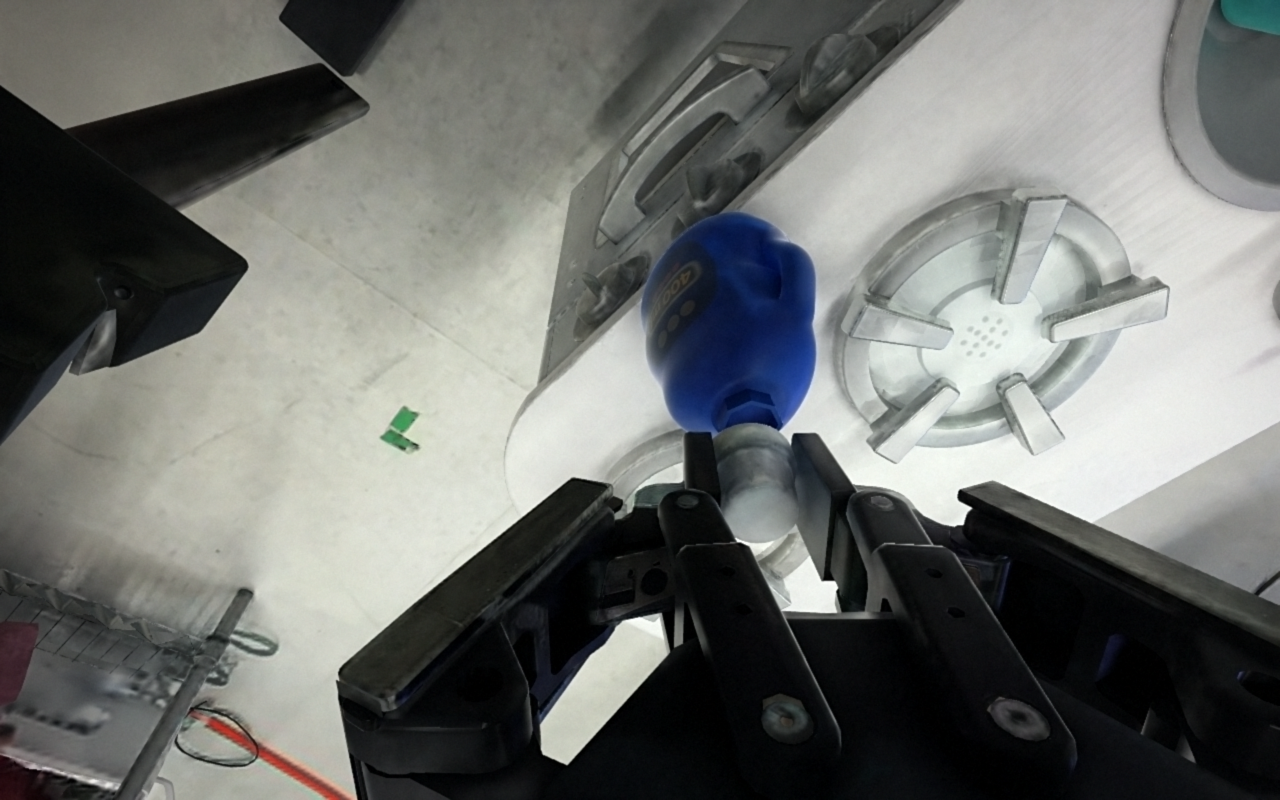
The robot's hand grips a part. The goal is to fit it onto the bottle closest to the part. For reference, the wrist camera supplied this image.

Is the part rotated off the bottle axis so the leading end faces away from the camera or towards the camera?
away
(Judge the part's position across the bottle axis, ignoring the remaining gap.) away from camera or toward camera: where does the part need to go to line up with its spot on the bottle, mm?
away from camera, 6.4 mm
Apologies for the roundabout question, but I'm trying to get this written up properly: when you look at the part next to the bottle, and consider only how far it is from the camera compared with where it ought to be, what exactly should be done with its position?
Move it farther from the camera
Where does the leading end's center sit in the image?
(747, 460)
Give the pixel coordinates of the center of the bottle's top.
(750, 427)
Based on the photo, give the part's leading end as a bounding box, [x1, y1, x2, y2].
[702, 421, 792, 496]
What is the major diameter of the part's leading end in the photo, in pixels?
91 px
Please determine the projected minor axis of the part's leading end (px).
74 px
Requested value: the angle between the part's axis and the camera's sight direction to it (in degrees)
35.0°
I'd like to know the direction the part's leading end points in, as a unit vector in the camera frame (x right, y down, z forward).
[0.01, -0.48, 0.88]
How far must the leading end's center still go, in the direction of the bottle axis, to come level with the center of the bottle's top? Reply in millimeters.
21.4 mm
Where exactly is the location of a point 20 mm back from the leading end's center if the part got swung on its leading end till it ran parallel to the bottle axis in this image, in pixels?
(761, 512)
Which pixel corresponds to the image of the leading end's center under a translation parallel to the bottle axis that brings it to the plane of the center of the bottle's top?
(734, 414)
